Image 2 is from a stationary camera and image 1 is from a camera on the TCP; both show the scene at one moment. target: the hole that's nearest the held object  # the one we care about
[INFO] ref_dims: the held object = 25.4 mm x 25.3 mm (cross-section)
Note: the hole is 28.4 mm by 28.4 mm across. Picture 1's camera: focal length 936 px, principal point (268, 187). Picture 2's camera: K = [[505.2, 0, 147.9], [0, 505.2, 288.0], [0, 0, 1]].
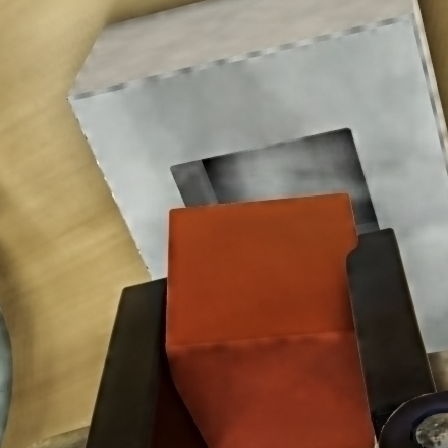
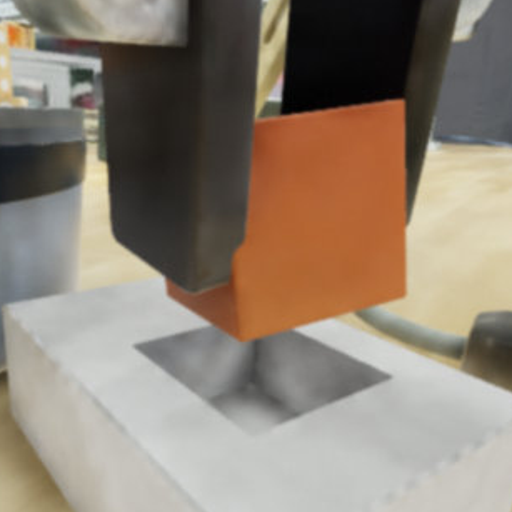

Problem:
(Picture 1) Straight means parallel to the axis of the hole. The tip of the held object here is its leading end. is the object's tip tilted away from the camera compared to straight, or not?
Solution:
no
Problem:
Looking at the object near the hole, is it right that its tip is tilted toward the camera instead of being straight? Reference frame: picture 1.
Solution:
Yes
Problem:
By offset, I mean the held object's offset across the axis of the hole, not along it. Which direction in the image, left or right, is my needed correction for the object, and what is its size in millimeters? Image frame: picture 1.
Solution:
Right, 2.1 mm
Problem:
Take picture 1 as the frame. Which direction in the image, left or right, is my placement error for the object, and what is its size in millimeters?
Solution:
Left, 2.1 mm
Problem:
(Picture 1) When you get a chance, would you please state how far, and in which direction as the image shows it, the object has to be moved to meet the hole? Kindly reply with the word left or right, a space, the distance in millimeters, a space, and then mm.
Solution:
right 2.1 mm
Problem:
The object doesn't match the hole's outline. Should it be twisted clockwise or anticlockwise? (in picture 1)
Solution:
anticlockwise
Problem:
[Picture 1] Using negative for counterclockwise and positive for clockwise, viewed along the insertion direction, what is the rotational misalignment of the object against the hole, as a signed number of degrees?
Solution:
+13°
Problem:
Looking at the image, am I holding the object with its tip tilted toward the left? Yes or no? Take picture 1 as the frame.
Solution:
Yes
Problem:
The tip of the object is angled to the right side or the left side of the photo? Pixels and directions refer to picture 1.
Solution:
It is angled to the left side.
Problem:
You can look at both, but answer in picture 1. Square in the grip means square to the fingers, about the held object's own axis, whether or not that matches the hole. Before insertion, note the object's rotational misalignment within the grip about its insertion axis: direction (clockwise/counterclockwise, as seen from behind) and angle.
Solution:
Clockwise, 11°
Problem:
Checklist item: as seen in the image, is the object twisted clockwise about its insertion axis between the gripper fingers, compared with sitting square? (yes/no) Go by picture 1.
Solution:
Yes
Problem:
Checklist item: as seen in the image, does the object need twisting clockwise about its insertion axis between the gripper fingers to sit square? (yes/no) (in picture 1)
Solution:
No
